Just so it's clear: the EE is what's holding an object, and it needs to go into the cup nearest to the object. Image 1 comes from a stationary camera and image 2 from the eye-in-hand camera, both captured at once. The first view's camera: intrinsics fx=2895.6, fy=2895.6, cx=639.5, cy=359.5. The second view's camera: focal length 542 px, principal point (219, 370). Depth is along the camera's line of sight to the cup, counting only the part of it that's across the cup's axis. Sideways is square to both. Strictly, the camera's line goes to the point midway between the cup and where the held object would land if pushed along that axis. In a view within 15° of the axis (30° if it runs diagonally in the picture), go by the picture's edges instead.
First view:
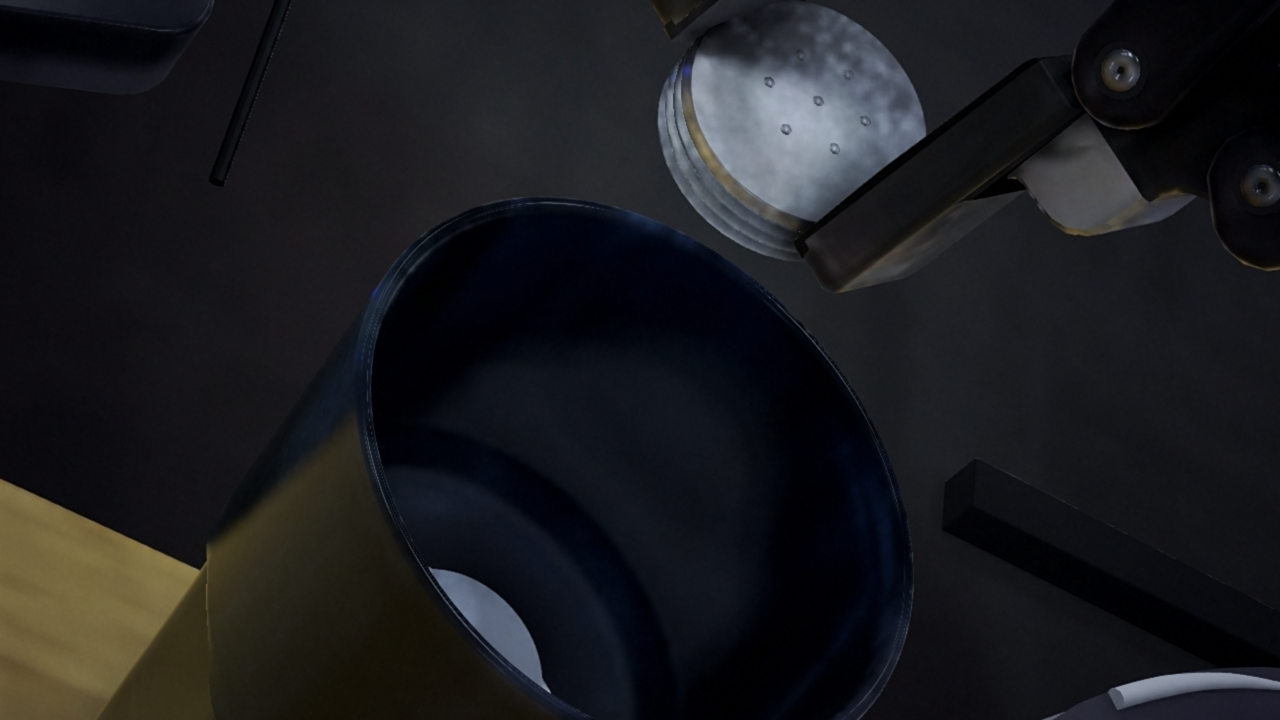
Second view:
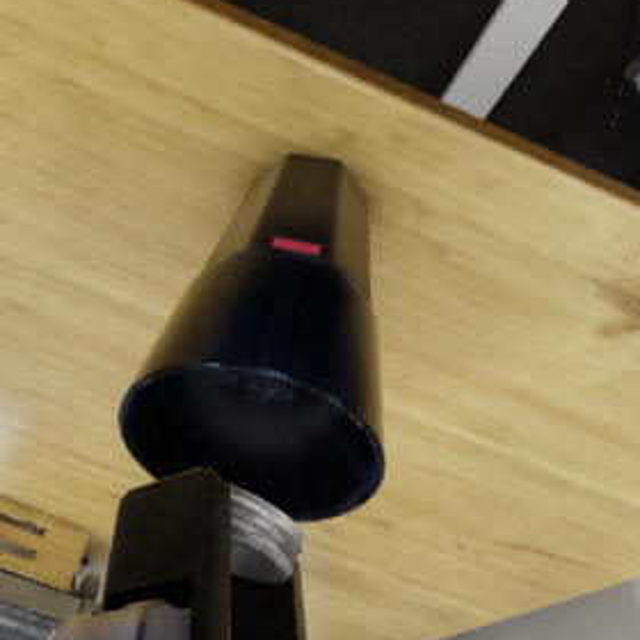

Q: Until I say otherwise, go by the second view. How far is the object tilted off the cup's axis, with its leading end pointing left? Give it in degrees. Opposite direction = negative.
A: -9.7
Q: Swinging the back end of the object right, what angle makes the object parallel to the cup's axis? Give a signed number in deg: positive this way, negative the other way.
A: 9.7
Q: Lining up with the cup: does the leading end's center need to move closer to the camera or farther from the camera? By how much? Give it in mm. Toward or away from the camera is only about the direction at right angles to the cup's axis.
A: Farther, 26.9 mm
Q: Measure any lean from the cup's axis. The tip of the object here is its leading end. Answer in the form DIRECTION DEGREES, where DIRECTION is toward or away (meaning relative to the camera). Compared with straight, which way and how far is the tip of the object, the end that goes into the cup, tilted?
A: toward 9.1
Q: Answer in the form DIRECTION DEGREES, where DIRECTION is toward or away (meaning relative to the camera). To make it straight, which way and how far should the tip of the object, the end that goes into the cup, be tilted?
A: away 9.1
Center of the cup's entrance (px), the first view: (648, 466)
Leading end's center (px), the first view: (778, 145)
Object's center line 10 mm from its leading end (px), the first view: (815, 103)
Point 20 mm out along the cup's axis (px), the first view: (741, 380)
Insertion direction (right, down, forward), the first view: [-0.52, 0.51, 0.68]
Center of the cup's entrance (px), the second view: (244, 456)
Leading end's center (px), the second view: (234, 511)
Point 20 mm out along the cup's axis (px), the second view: (229, 519)
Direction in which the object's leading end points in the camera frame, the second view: [0.40, -0.77, 0.49]
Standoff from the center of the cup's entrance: 30.7 mm
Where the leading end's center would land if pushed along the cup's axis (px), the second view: (260, 400)
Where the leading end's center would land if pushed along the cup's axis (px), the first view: (641, 285)
